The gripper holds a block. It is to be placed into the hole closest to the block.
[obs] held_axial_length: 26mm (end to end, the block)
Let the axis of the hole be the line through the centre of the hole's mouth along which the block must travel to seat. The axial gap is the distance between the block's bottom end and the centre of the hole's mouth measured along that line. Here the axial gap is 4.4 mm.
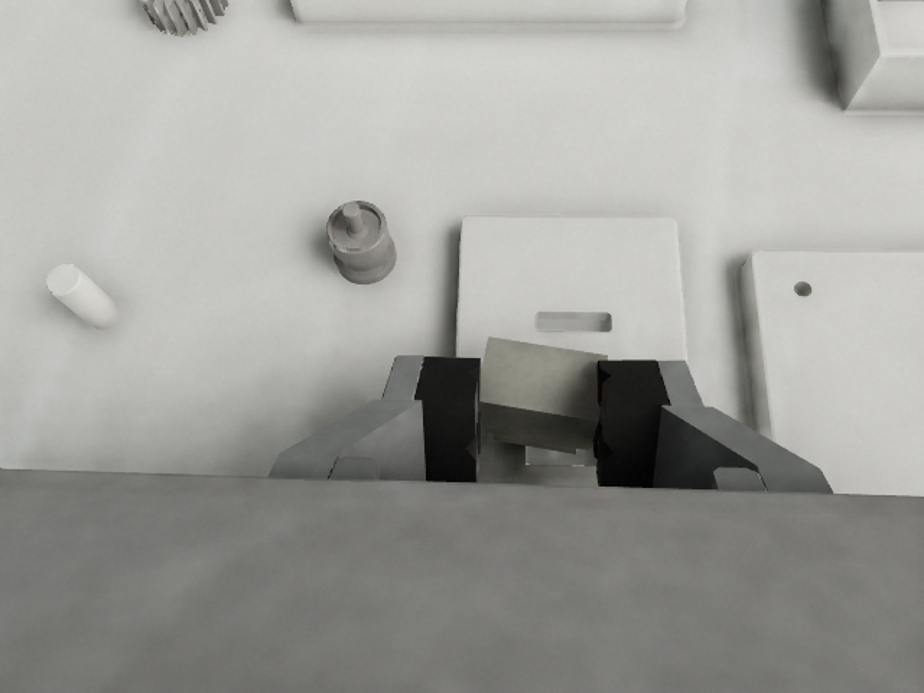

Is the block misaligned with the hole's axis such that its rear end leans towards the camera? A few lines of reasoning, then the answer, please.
Lower end at [537, 428]
20 mm back along its center line: [540, 391]
If it were straight, that would be at [543, 397]
The difference has a component of 5.0 px away from the camera
At about 5.34 px/mm, that's 5.0 / 5.34 = 0.9 mm
Its rear end leans asin(0.9 / 20) = 3° that way, so its lower end points towards the camera
Answer: No
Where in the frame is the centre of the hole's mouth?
[571, 441]
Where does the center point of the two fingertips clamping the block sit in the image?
[537, 389]
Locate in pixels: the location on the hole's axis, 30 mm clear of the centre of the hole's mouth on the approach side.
[587, 395]
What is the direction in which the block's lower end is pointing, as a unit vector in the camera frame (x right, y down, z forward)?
[0.06, 0.42, 0.90]
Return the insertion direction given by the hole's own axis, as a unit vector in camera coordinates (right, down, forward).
[0.04, 0.37, 0.93]
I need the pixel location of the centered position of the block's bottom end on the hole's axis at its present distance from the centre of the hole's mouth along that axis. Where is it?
[573, 435]
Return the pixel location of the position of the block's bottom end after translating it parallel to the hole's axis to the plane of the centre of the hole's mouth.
[536, 434]
